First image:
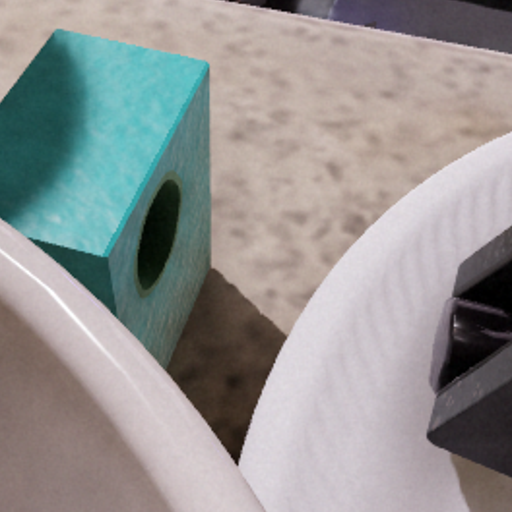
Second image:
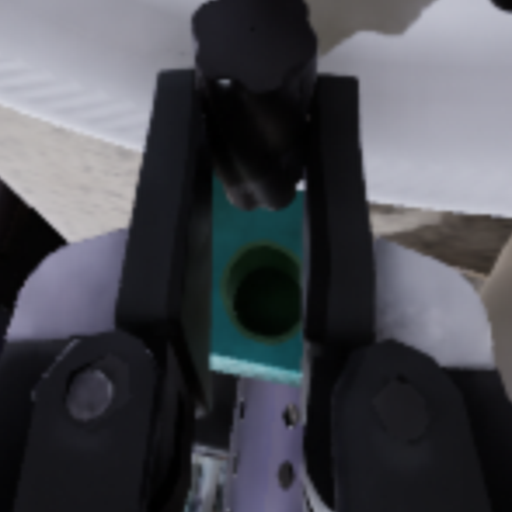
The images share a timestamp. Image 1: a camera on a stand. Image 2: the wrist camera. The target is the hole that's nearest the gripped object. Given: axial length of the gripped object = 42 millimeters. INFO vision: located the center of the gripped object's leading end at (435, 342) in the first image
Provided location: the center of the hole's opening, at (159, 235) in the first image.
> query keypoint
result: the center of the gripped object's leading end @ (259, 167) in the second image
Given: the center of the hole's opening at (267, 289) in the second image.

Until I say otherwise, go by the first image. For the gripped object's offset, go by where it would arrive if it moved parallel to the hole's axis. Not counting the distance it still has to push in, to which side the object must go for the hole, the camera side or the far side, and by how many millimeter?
To the camera side, 8.2 mm.
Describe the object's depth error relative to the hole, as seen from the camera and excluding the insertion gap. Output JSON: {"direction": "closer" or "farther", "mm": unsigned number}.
{"direction": "farther", "mm": 8.2}
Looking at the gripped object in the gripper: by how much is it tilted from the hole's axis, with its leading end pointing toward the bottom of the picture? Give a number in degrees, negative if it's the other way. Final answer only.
-1
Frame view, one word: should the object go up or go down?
up
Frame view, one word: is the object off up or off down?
down
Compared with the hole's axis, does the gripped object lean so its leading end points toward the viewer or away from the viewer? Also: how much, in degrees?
1° toward
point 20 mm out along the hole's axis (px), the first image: (292, 268)
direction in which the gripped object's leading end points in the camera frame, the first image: [-0.96, -0.27, 0.12]
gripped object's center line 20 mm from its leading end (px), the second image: (253, 112)
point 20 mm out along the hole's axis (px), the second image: (262, 264)
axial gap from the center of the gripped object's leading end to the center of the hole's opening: 42.6 mm
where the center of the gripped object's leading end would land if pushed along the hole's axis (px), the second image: (269, 240)
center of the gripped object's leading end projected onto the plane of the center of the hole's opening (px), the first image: (164, 272)
